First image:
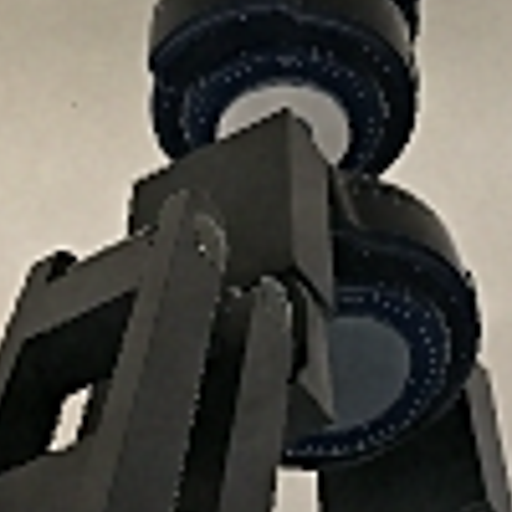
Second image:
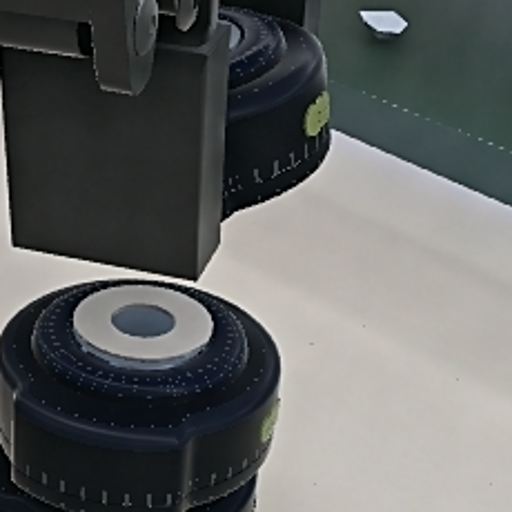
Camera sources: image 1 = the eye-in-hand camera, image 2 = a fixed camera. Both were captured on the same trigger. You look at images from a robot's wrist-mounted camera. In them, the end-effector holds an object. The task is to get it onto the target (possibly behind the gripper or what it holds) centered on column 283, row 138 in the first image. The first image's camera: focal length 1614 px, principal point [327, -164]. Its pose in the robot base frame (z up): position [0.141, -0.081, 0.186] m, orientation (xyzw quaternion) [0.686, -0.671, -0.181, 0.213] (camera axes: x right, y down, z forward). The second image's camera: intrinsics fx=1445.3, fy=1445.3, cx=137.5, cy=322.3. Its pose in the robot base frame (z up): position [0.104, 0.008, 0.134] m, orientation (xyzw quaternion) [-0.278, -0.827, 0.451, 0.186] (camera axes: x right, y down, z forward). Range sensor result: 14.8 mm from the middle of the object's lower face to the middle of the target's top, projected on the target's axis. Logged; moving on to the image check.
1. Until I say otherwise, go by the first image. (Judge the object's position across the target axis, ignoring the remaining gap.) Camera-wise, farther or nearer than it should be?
Farther
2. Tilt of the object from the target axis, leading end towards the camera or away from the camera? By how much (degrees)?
Away, 8°
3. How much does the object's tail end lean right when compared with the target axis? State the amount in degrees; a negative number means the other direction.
8
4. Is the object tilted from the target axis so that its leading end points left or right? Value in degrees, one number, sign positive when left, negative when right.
8
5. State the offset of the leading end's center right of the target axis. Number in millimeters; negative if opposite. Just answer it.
3
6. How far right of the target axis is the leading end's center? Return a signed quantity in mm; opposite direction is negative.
3
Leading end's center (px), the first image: [313, 284]
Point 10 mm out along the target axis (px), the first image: [285, 206]
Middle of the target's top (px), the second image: [143, 318]
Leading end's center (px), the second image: [181, 161]
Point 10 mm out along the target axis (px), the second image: [149, 231]
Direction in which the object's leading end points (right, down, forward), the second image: [0.14, 0.85, 0.51]
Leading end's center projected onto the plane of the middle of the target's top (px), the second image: [170, 289]
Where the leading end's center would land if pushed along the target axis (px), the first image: [309, 180]
